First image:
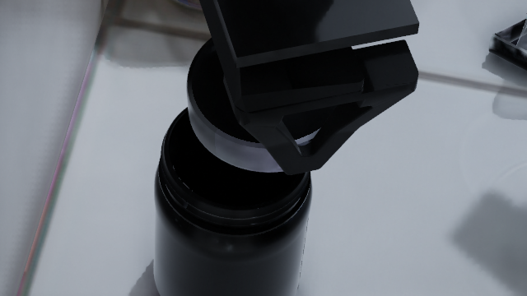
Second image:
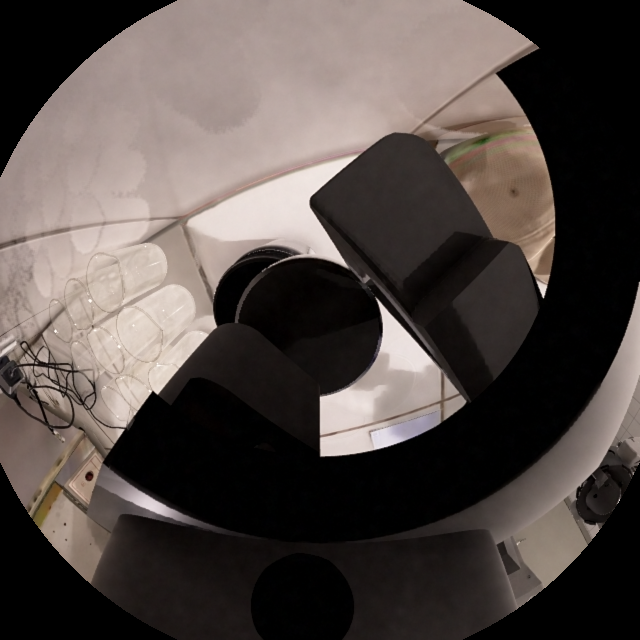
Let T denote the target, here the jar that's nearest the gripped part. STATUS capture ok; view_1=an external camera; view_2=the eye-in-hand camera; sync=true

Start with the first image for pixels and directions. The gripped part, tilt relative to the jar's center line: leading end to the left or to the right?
Right
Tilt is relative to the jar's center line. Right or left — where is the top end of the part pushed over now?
It is pushed over to the left.
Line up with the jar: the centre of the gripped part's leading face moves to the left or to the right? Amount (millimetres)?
Left, 11 mm
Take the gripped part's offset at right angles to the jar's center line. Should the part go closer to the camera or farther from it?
Closer
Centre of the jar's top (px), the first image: (236, 150)
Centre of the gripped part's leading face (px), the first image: (269, 106)
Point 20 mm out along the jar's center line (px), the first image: (239, 119)
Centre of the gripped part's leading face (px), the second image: (309, 322)
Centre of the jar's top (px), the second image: (264, 315)
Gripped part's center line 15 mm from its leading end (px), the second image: (307, 334)
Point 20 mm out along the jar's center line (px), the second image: (255, 332)
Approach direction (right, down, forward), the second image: [-0.01, -0.39, 0.92]
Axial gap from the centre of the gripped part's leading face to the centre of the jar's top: 4 mm
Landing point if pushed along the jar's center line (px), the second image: (310, 319)
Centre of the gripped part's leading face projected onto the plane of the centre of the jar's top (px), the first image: (268, 112)
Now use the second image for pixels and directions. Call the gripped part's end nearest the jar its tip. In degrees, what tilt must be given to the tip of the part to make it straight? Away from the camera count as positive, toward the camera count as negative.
-3°
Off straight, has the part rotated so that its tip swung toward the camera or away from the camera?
Away from the camera
